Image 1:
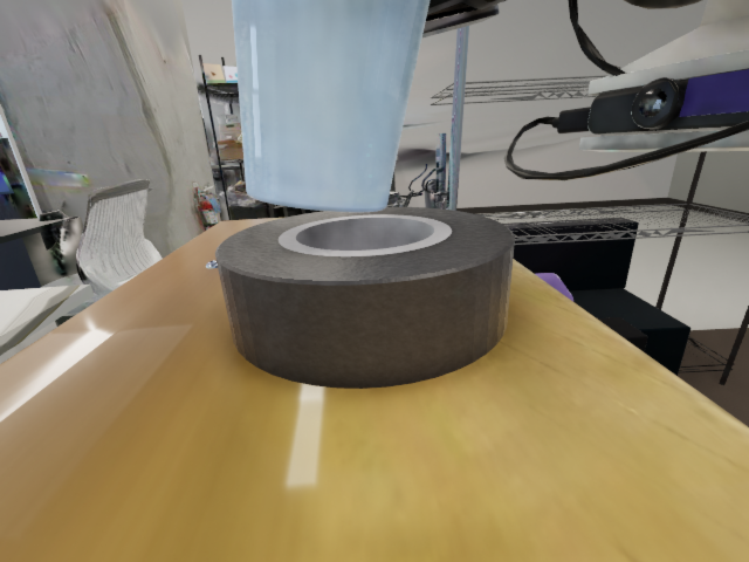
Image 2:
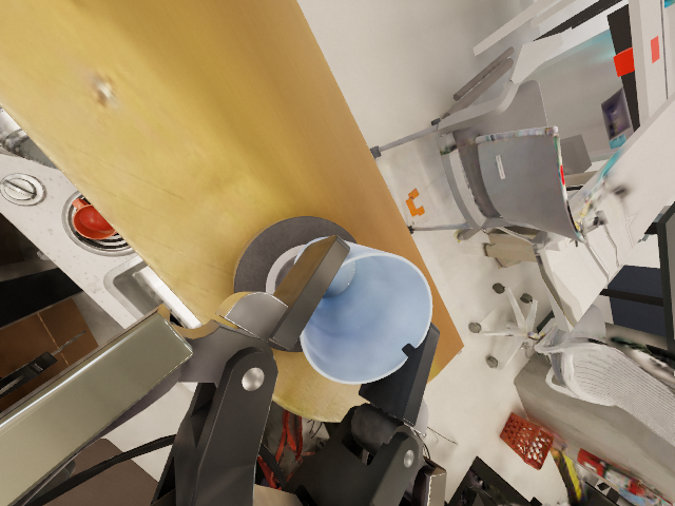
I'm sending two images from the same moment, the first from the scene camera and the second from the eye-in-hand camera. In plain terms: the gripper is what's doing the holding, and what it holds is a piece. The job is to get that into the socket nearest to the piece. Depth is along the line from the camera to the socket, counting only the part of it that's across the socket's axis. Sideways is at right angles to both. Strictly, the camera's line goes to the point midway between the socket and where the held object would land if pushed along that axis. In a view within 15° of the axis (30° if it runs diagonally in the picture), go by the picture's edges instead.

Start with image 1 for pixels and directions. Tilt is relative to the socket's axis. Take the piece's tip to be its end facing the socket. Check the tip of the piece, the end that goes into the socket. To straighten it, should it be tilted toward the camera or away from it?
Away from it
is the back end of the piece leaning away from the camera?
yes
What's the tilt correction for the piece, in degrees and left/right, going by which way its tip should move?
9.3° right
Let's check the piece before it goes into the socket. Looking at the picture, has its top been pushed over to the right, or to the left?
Right
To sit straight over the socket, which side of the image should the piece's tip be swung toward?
Right
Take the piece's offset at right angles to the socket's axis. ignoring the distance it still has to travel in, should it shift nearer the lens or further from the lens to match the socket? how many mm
further from the lens, 6 mm
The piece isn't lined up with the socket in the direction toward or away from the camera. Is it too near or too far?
Too near
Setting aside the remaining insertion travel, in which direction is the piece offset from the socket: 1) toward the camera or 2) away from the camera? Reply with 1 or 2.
1
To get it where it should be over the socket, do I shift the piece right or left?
right
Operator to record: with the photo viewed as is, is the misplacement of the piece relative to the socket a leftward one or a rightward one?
Leftward
